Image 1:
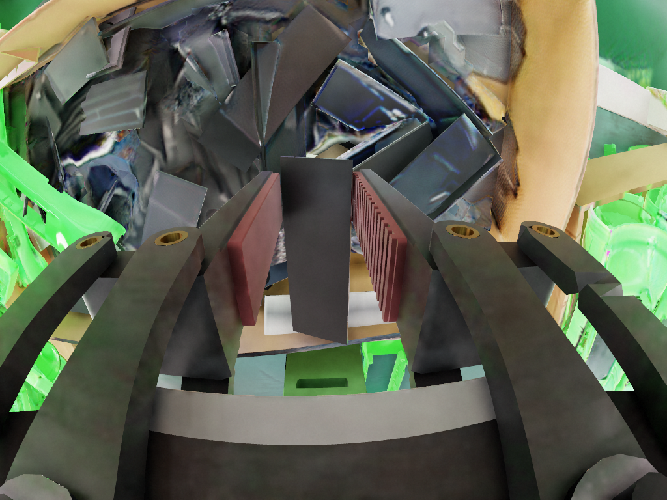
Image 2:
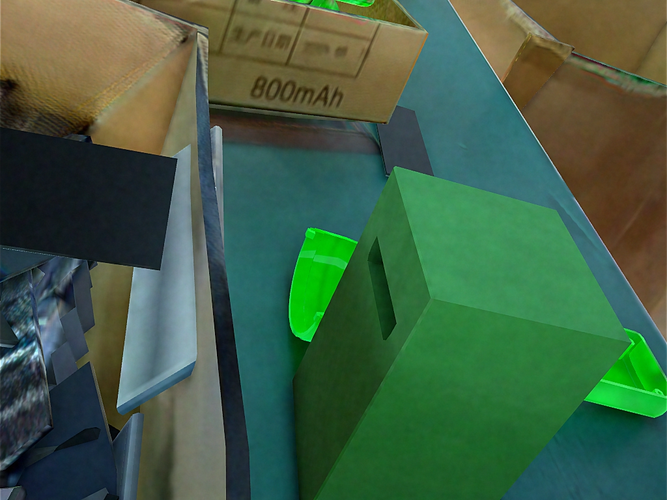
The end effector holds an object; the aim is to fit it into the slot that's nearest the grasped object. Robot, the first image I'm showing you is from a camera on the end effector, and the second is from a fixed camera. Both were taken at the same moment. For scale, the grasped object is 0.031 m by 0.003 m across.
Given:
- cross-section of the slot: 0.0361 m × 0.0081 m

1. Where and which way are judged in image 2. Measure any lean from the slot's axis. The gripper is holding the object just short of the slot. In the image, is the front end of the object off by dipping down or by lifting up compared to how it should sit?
up
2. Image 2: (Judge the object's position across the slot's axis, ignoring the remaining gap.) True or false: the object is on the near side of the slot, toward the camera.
True
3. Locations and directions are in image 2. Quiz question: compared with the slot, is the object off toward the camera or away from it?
Toward it
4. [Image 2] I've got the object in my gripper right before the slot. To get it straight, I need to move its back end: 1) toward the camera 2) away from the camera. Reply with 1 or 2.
1
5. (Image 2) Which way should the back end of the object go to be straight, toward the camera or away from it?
Toward the camera, by 3.0°.
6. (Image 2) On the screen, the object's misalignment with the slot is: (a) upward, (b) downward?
(a) upward
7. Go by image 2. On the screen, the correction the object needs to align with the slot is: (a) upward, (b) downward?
(b) downward
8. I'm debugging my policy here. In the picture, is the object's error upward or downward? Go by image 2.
Upward
